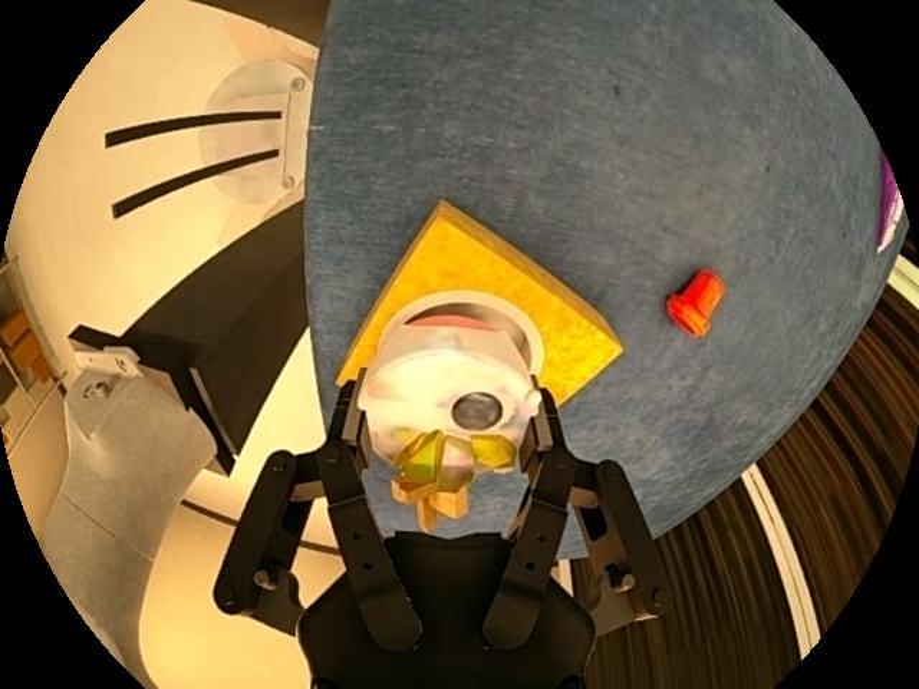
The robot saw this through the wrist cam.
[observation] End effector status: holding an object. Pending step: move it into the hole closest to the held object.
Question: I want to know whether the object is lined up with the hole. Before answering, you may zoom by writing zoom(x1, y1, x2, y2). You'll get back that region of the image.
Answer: zoom(250, 130, 600, 480)
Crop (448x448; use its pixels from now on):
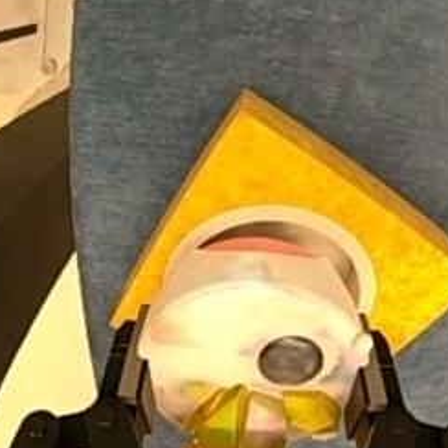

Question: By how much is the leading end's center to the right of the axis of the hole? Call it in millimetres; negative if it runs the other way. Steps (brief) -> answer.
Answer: Leading end at (252, 320), hole at (269, 301)
Gap along the axis ≈ 16.6 mm
Pushed straight in, it lands at (253, 290)
Its miss has a component of 15.7 px left
Scale that way ≈ 2.6 px/mm
Offset = 15.7 / 2.6 = 6.0 mm
Answer: -6.0

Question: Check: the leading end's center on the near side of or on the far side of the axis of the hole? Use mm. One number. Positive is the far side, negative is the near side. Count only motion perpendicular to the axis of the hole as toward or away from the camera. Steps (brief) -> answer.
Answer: Leading end at (252, 320), hole at (269, 301)
Gap along the axis ≈ 16.6 mm
Pushed straight in, it lands at (253, 290)
Its miss has a component of 10.8 px to the near side
Scale that way ≈ 1.98 px/mm
Offset = 10.8 / 1.98 = 5.5 mm
Answer: -5.5

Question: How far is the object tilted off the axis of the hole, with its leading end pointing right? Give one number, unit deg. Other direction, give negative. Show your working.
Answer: Leading end at (252, 320)
30 mm back along its center line: (252, 385)
If it were straight, that would be at (250, 389)
The difference has a component of 2.4 px right
At about 3.36 px/mm, that's 2.4 / 3.36 = 0.7 mm
Its back end leans asin(0.7 / 30) = 1° that way, so its leading end points left
Answer: -1

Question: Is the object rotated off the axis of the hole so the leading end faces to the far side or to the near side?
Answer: Far side

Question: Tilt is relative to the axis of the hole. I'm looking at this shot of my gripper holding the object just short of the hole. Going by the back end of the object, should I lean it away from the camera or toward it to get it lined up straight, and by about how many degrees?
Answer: Away from the camera, 4°

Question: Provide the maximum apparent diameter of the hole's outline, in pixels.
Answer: 183 px

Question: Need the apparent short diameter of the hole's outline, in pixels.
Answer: 140 px

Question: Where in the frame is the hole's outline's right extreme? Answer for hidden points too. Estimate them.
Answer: (359, 301)

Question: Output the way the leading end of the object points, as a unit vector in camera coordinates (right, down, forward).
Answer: [-0.03, -0.55, 0.83]

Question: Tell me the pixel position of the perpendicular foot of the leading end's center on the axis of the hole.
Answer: (269, 331)
